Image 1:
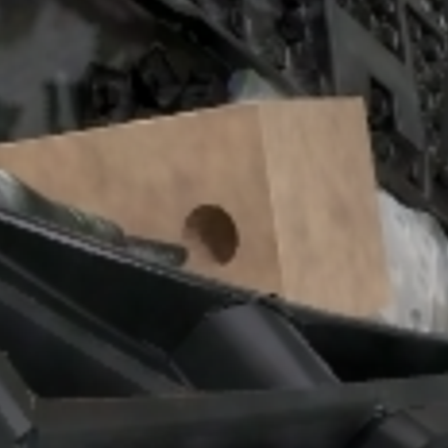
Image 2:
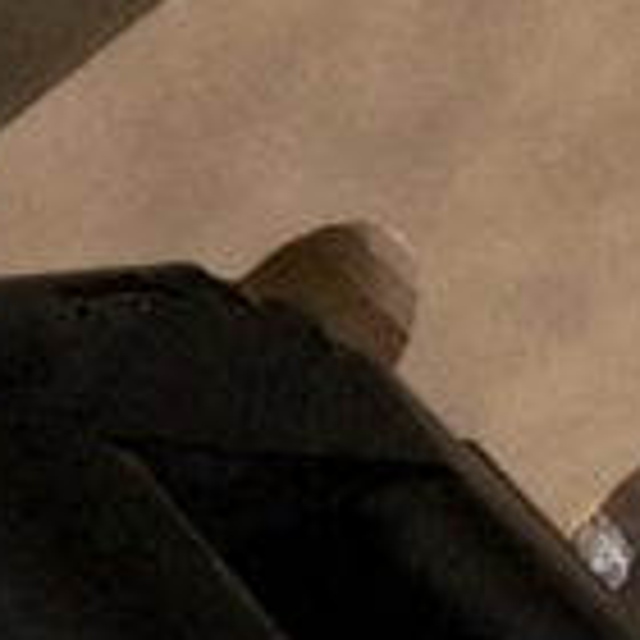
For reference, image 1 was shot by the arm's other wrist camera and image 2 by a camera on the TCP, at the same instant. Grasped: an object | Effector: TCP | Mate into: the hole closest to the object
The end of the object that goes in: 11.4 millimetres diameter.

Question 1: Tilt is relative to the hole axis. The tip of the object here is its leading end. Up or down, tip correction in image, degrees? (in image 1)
Up 10°
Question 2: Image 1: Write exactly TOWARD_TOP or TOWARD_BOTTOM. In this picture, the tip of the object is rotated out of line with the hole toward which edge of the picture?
TOWARD_BOTTOM
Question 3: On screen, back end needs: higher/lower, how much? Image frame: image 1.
Lower, 10°
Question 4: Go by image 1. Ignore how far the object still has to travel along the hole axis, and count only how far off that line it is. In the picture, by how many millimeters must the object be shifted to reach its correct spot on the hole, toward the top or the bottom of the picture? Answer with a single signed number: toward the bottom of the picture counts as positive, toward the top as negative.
-2 mm
